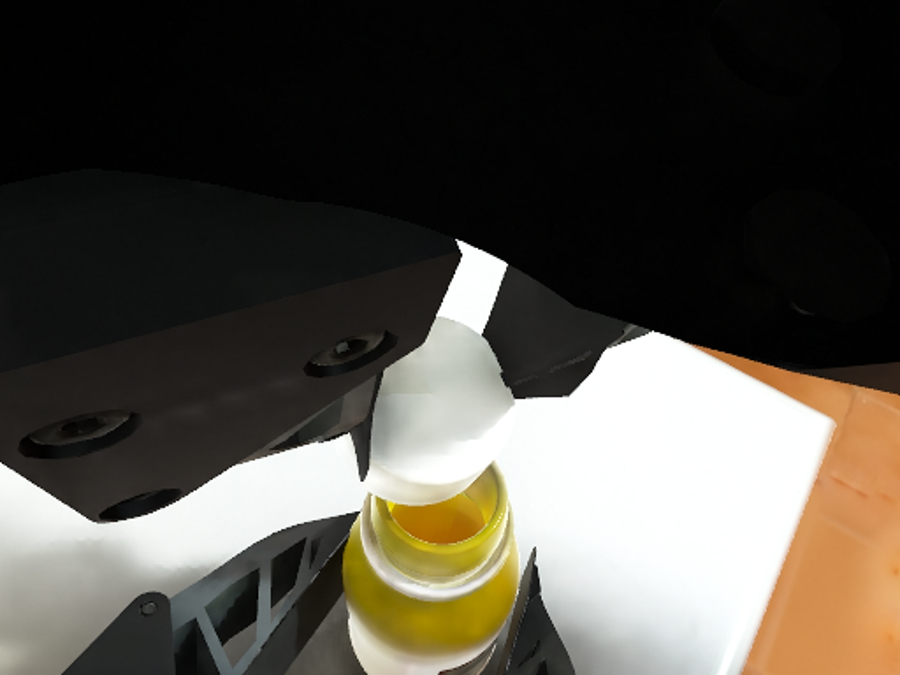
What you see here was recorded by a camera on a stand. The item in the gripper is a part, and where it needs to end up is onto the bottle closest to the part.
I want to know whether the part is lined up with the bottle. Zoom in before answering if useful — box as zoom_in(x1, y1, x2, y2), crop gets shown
zoom_in(240, 280, 570, 610)
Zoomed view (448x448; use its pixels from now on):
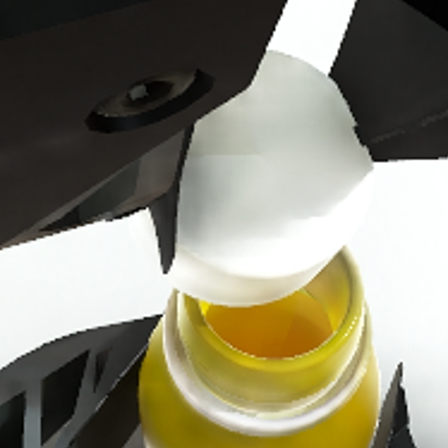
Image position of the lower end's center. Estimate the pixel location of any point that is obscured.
x=236, y=194
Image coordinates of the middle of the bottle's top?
x=268, y=280
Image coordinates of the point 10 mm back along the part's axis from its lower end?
x=248, y=171
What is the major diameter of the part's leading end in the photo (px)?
224
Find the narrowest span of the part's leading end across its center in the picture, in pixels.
211
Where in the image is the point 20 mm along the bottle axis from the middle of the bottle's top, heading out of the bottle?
x=277, y=205
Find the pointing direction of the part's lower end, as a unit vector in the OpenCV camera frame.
[-0.20, 0.42, 0.89]
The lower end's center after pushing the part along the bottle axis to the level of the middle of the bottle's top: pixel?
x=234, y=227
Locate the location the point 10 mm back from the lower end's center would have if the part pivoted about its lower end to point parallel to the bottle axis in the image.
x=238, y=153
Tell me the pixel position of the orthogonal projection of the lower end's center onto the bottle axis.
x=272, y=249
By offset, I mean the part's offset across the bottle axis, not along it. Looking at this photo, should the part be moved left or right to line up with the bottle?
It should be moved right.
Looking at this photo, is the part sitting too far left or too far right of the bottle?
It's sitting too far left.
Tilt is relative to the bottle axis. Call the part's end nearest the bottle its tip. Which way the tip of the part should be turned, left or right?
It should be turned to the right.
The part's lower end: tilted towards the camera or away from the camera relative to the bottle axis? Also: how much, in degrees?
14° away
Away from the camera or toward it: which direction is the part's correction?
Toward the camera.
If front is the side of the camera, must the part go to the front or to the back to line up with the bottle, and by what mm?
To the front, 8 mm.
